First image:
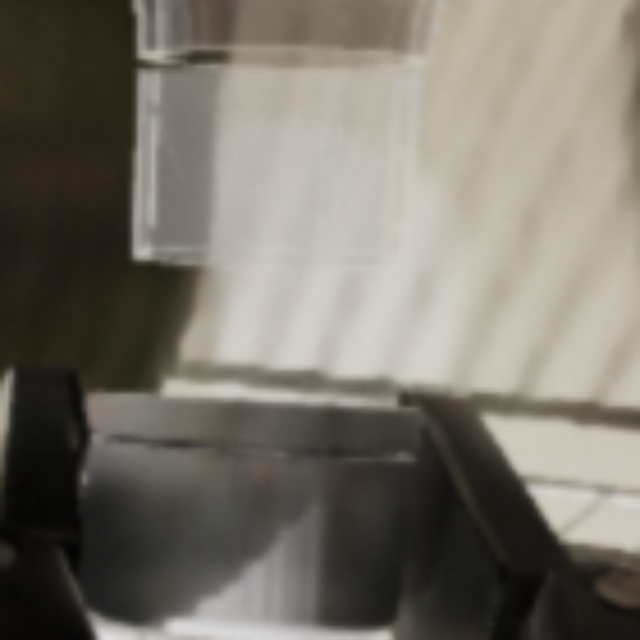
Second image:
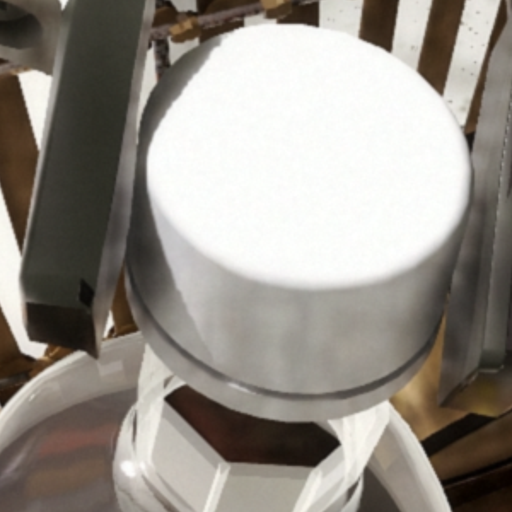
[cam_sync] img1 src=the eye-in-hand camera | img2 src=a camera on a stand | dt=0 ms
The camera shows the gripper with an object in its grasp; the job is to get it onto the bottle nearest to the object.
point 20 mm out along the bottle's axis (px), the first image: [256, 467]
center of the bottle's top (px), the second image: [271, 368]
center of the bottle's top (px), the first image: [268, 258]

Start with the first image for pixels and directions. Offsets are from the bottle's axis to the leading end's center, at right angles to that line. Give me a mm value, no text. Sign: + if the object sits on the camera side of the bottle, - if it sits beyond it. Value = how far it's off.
2.5

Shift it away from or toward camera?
Away
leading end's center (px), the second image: [284, 285]
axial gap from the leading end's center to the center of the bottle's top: 13.1 mm
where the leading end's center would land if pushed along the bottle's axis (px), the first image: [260, 259]
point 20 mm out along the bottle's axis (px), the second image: [304, 274]
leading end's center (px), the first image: [252, 400]

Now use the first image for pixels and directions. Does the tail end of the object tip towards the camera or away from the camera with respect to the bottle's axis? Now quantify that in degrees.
9° towards
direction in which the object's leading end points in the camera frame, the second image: [-0.22, 0.52, 0.82]
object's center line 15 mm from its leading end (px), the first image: [243, 559]
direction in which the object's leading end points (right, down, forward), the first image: [0.05, -1.00, -0.04]
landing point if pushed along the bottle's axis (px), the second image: [264, 346]

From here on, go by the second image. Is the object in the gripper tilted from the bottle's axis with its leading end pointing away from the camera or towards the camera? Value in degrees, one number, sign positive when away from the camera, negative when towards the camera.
-8
